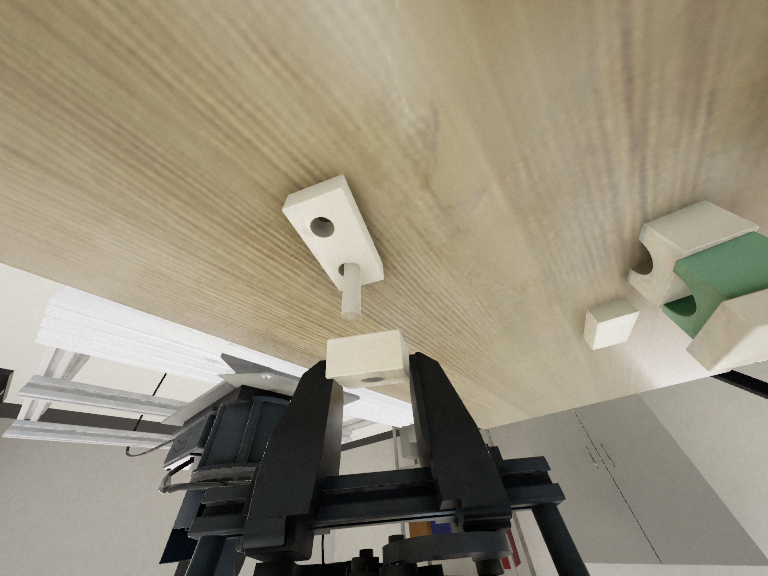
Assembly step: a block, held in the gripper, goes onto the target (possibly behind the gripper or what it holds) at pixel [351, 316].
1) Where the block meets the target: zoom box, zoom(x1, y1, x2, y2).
zoom(290, 270, 430, 410)
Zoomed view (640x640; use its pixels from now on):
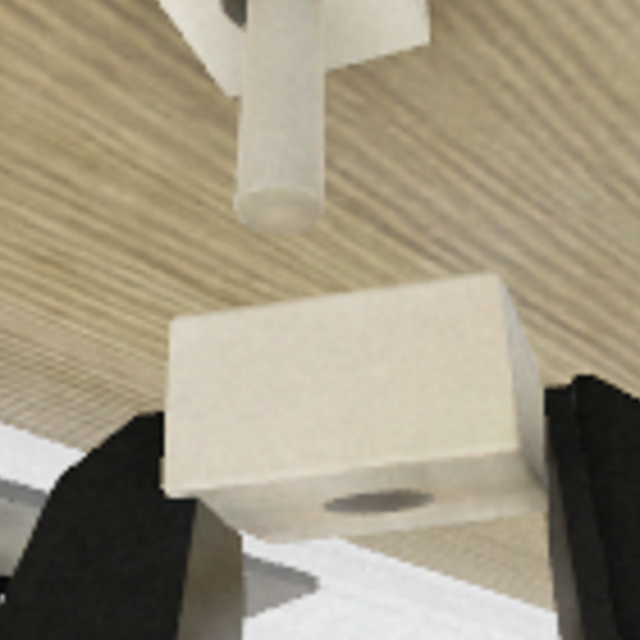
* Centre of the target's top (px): (280, 213)
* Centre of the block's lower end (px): (369, 342)
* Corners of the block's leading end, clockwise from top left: (164, 315), (502, 265), (538, 363), (268, 400)
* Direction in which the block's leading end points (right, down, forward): [-0.08, -0.85, 0.53]
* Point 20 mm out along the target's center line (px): (276, 391)
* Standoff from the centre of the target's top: 13.4 mm
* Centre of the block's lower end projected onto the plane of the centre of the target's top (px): (365, 229)
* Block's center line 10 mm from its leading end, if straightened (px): (373, 439)
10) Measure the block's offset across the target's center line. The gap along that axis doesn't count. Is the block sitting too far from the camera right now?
Yes
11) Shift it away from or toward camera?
Toward
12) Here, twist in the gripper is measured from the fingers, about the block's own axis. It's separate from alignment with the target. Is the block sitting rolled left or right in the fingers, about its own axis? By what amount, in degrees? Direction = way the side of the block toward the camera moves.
8.5° left
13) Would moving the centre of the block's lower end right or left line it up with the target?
Left
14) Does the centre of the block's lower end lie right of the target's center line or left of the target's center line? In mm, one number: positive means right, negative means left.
8.8
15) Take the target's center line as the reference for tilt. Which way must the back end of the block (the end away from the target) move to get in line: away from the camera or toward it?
Toward it
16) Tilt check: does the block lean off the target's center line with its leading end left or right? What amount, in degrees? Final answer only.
1.2° left
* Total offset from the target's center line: 9.4 mm
